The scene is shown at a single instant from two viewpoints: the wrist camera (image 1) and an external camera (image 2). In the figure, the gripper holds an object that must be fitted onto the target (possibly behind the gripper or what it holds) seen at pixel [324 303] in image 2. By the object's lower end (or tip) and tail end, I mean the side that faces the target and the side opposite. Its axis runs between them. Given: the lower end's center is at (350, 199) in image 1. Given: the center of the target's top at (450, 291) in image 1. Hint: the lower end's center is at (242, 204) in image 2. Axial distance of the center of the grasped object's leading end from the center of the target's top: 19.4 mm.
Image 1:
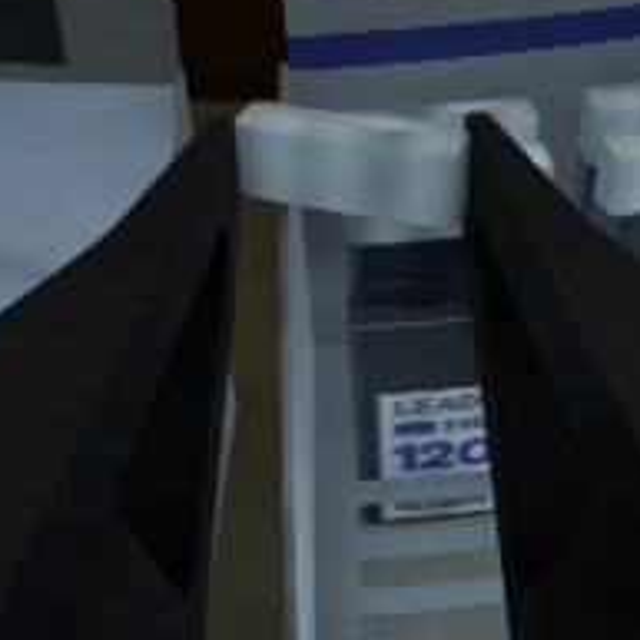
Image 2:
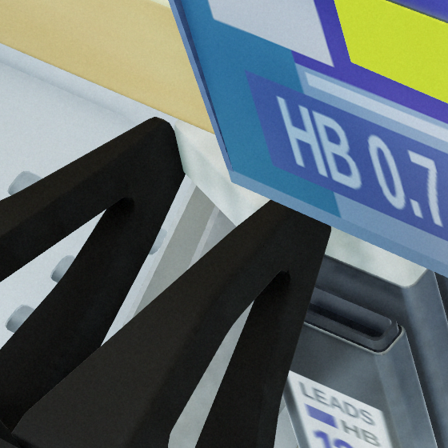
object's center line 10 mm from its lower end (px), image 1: (348, 138)
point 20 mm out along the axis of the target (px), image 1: (454, 190)
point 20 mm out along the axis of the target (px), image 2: (302, 228)
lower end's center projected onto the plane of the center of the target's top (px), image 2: (264, 276)
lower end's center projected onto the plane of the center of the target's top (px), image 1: (354, 296)
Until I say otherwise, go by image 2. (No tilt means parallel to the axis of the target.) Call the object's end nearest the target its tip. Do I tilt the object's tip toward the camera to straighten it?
No.
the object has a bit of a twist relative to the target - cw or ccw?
cw
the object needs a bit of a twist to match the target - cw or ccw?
ccw
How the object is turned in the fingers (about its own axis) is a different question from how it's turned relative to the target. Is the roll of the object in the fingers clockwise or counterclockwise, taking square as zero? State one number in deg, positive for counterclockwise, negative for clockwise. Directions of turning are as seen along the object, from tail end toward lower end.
-19
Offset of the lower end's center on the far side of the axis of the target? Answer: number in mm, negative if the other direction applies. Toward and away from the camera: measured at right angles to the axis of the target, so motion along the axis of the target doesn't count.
+11.3
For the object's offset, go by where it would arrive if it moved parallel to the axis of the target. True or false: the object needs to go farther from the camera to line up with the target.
False
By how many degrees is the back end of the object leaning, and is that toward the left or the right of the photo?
4°, toward the right.
